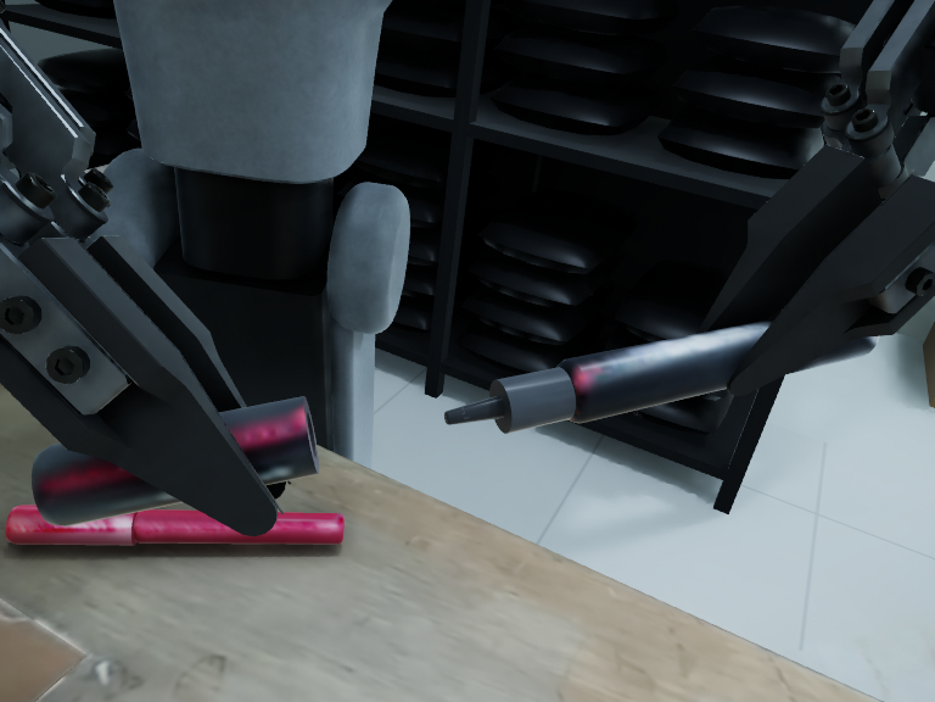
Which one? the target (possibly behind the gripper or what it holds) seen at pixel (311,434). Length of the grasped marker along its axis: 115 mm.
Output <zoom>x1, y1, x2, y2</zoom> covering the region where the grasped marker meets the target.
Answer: <zoom>260, 250, 640, 630</zoom>
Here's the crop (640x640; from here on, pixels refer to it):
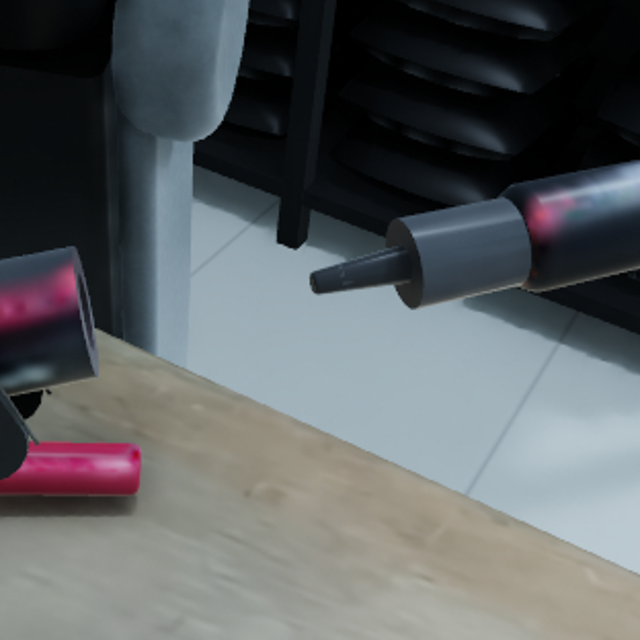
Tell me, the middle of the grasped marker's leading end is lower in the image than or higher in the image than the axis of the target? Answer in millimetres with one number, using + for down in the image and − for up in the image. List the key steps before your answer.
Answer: Leading end at (312, 283), target at (86, 311)
Gap along the axis ≈ 26.8 mm
Pushed straight in, it lands at (93, 327)
Its miss has a component of 17.3 px down in the image
Scale that way ≈ 8.54 px/mm
Offset = 17.3 / 8.54 = 2.0 mm
Final answer: +2.0
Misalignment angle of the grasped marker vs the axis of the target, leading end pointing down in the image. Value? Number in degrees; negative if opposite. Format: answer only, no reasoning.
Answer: +1
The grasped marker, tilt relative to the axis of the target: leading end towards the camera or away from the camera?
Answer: Towards
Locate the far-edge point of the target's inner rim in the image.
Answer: (89, 311)
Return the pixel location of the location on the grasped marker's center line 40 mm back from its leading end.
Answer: (592, 223)
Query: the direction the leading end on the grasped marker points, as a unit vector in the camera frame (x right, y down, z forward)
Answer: [-0.93, 0.17, -0.33]
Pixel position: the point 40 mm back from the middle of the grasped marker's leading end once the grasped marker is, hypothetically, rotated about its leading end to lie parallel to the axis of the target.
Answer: (617, 222)
